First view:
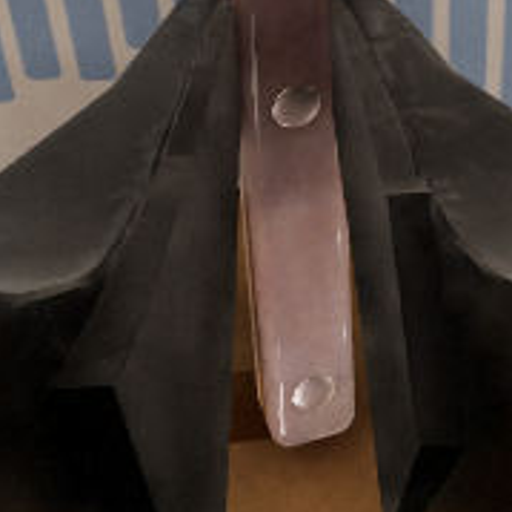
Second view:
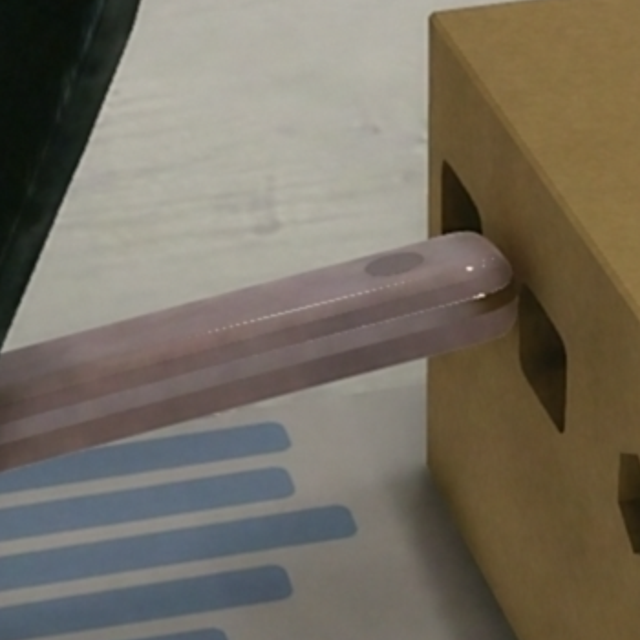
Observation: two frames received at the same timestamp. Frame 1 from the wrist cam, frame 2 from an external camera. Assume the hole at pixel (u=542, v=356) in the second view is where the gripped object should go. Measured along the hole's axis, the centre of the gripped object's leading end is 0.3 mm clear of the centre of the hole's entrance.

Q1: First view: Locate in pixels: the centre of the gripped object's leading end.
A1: [307, 426]
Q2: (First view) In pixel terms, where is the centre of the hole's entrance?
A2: [245, 405]
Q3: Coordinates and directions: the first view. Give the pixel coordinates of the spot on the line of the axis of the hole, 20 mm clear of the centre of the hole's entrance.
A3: [231, 317]
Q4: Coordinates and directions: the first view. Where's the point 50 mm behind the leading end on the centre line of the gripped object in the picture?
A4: [288, 132]
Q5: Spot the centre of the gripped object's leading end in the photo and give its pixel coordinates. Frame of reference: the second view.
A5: [513, 275]
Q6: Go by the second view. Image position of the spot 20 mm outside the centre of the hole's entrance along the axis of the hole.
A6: [339, 388]
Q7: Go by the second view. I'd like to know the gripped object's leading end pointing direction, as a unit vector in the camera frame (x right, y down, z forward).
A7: [0.96, -0.26, 0.09]
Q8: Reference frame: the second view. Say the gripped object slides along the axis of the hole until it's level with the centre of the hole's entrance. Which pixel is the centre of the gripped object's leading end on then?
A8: [516, 275]
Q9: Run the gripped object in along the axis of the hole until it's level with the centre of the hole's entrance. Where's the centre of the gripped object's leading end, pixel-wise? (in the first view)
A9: [307, 427]
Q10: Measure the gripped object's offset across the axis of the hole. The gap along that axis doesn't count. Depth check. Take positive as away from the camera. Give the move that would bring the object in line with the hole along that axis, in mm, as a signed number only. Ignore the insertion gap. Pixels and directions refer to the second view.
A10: -4.8
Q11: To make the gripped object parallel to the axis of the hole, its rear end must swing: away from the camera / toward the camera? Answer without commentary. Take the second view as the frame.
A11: toward
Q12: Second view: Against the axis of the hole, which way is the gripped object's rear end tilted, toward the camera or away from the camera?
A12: away
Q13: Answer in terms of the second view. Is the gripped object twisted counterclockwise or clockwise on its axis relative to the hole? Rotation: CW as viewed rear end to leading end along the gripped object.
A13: counterclockwise
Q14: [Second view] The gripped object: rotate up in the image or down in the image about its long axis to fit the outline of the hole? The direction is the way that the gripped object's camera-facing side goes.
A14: down
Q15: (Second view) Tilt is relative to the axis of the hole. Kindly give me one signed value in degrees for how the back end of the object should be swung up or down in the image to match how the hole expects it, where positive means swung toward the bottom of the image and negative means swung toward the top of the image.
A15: -6°
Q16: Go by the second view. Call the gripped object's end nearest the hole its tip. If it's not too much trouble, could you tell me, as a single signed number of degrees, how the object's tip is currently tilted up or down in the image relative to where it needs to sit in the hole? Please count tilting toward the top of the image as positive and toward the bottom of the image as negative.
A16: +6°
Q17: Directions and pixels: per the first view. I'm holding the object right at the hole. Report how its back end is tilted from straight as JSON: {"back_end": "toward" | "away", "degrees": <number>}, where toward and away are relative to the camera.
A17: {"back_end": "away", "degrees": 8}
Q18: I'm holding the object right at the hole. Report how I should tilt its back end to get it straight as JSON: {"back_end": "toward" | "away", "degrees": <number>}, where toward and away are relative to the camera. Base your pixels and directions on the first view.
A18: {"back_end": "toward", "degrees": 8}
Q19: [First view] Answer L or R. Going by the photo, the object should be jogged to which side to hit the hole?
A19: L
